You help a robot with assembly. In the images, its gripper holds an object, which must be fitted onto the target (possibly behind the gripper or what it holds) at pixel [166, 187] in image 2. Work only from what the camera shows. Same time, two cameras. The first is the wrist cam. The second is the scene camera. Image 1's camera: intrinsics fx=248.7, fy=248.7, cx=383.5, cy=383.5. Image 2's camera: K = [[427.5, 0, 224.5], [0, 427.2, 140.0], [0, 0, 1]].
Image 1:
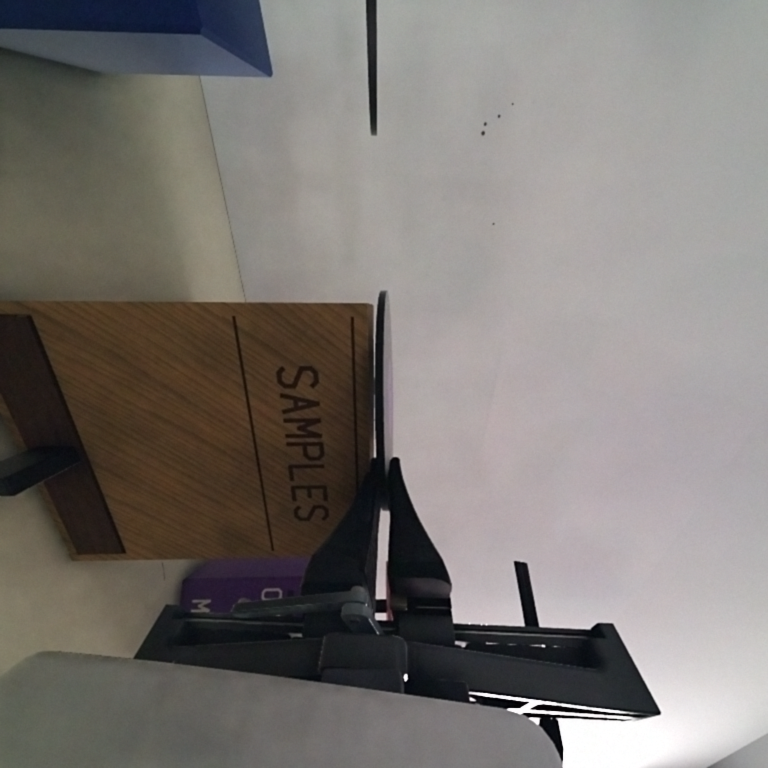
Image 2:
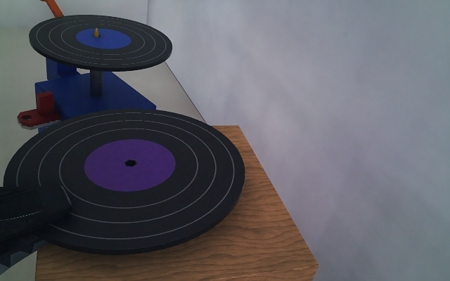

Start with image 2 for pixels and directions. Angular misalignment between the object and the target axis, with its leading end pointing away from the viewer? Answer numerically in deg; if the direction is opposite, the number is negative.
-1.2
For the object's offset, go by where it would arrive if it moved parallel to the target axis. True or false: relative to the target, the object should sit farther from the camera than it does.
False
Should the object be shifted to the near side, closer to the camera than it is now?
Yes
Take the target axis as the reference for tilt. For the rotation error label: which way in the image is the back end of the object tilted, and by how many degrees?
Left, 4.9°
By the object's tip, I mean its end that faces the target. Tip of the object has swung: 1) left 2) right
2
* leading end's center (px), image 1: (384, 398)
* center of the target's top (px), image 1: (372, 400)
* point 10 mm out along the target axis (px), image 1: (384, 400)
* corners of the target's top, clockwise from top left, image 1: (367, 301), (373, 304), (374, 436), (371, 557)
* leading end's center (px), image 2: (130, 168)
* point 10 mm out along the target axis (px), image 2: (168, 176)
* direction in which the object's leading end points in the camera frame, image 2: [-0.08, 0.84, 0.53]
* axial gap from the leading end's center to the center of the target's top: 10 mm
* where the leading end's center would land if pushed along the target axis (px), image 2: (130, 179)
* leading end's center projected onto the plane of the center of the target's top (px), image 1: (371, 398)
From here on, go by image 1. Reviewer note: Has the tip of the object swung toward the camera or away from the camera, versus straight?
The tip has swung 5.1° away from the camera.
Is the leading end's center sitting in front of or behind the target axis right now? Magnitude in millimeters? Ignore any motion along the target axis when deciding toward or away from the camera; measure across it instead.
in front, 25 mm
